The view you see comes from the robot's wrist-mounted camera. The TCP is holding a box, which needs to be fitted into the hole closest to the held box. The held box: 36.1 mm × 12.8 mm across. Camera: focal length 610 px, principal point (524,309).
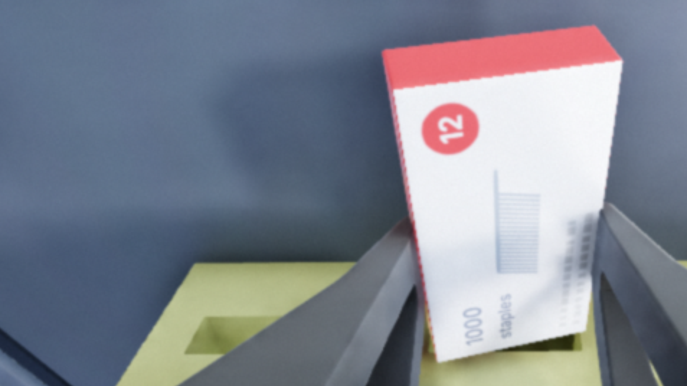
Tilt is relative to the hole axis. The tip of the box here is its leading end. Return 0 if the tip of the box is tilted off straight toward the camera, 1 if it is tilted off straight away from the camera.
1
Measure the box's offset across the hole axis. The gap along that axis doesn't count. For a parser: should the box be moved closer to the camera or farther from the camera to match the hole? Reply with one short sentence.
It should be moved farther from the camera.
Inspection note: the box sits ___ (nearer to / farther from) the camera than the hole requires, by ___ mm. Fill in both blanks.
Nearer to, 2.0 mm
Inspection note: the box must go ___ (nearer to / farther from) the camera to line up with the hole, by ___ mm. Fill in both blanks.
Farther from, 2.0 mm
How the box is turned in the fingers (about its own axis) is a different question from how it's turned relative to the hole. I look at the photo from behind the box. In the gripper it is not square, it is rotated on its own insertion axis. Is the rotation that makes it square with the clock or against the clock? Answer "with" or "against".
with
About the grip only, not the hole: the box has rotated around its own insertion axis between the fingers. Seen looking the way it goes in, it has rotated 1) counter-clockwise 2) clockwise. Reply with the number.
1
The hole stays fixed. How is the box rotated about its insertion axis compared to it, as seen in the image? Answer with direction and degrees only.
counterclockwise 14 degrees
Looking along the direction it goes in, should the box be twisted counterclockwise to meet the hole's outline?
No.
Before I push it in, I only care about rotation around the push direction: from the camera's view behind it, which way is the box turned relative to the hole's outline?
Counterclockwise
